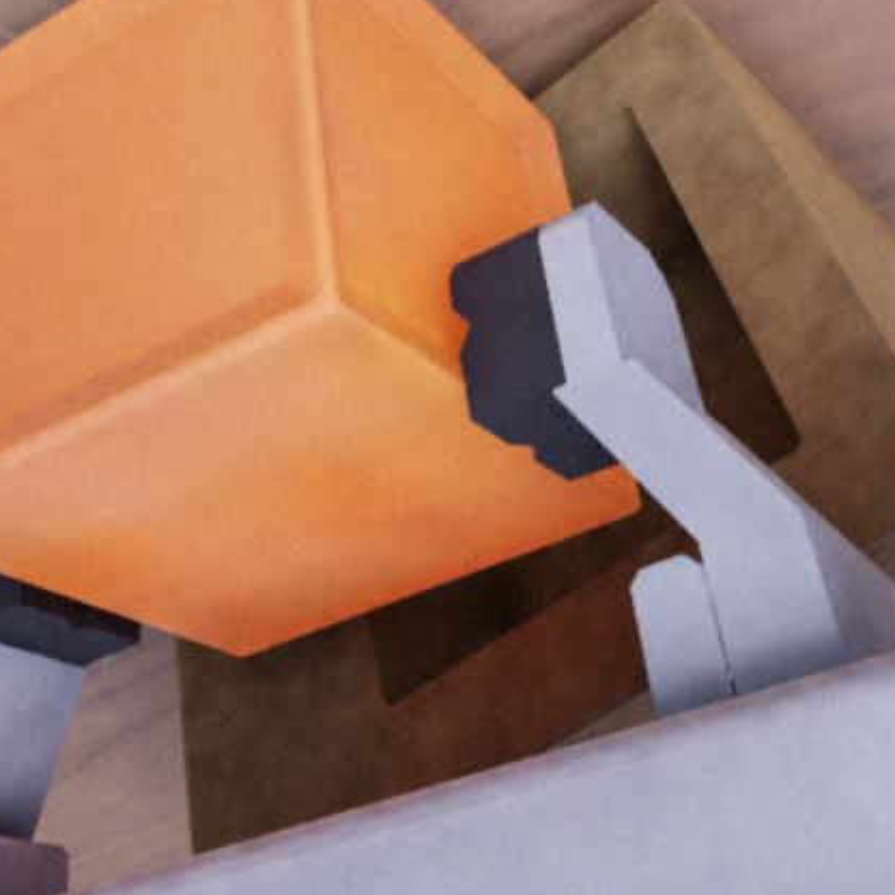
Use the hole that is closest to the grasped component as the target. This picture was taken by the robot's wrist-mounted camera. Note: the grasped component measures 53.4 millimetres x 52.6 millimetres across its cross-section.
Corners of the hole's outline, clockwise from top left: x=312, y=344, x=628, y=102, x=804, y=444, x=385, y=709
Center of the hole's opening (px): x=515, y=385

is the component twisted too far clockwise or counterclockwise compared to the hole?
clockwise

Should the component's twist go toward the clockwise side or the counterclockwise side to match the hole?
counterclockwise
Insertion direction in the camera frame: [0.65, 0.49, 0.58]

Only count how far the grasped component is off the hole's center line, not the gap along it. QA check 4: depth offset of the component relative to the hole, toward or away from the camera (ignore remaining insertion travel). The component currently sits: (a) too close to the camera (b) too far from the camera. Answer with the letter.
b
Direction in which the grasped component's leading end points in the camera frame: [0.56, 0.46, 0.68]
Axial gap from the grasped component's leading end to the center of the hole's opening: 12.4 mm
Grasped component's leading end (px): x=403, y=382

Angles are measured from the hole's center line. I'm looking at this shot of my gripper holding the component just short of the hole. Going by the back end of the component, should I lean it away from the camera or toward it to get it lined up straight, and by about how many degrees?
Away from the camera, 7.5°

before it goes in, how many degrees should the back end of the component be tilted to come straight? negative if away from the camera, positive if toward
-7.5°
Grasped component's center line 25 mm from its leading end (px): x=275, y=300
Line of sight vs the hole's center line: 44.9°
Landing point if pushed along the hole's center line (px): x=466, y=421
